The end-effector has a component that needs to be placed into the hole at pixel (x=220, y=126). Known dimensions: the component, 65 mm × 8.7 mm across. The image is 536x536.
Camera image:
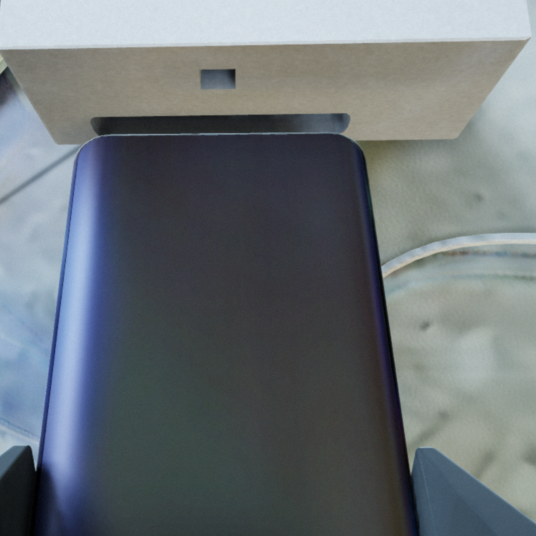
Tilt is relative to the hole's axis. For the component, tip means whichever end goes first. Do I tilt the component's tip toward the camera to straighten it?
Yes.
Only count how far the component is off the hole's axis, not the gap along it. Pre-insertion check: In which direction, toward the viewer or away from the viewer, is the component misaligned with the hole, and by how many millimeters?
Toward the viewer, 19.1 mm
